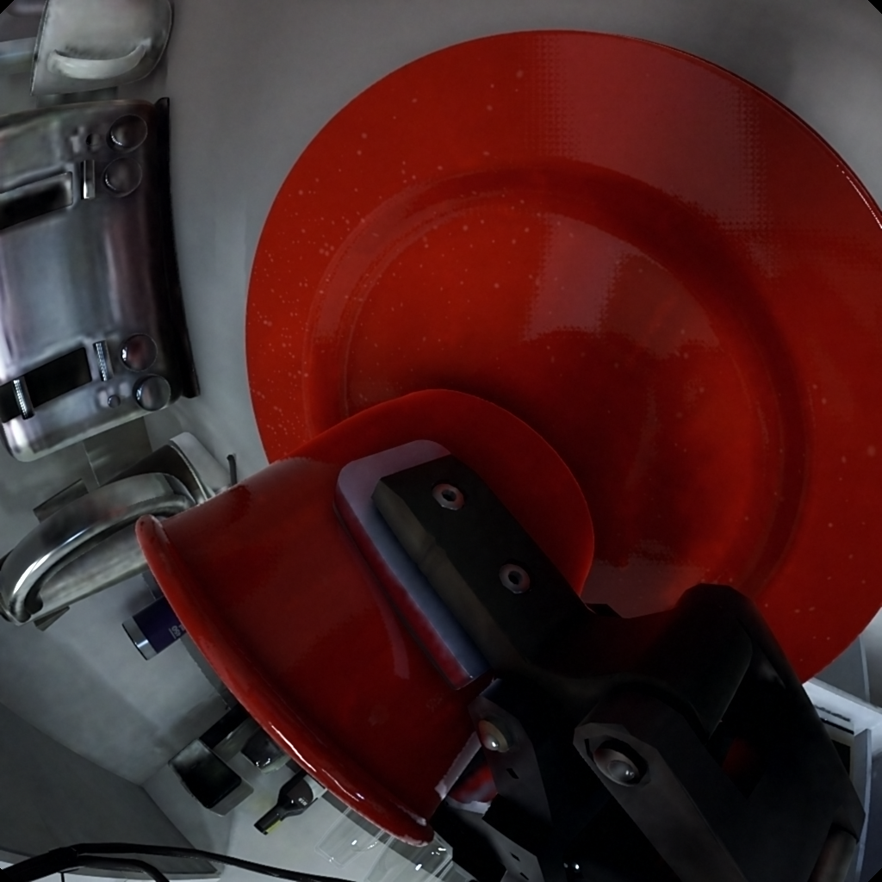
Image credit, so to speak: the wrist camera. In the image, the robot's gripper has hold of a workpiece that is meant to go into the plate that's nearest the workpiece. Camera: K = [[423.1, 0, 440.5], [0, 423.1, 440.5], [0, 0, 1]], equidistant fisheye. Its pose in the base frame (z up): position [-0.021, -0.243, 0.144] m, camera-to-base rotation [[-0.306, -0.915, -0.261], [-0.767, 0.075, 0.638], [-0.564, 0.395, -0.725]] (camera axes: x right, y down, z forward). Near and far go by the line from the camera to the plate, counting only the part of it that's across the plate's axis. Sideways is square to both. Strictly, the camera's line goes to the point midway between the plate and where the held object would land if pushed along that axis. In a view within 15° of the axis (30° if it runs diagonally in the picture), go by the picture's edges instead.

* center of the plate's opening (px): (485, 495)
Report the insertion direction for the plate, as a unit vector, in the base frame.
[0.00, 0.00, -1.00]
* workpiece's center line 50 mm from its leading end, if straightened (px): (361, 613)
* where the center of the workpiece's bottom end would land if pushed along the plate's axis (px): (484, 496)
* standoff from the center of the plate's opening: 5.9 mm
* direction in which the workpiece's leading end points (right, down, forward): [0.61, -0.44, 0.66]
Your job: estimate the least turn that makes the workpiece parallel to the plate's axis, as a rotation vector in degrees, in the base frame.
[4, 2, 0]
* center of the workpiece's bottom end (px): (474, 505)
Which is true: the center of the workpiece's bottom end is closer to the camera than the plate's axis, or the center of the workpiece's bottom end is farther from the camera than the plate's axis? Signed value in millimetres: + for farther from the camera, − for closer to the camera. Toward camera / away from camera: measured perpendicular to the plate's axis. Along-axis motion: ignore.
0.6
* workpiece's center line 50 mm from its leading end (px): (355, 615)
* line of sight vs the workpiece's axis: 50.8 degrees
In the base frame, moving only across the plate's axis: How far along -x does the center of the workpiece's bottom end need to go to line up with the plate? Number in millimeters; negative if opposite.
-0.3
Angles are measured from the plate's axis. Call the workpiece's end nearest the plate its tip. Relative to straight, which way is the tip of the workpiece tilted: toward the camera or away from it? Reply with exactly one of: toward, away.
toward
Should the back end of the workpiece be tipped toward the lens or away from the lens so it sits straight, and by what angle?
Toward the lens, 5.1°
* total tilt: 5.1 degrees
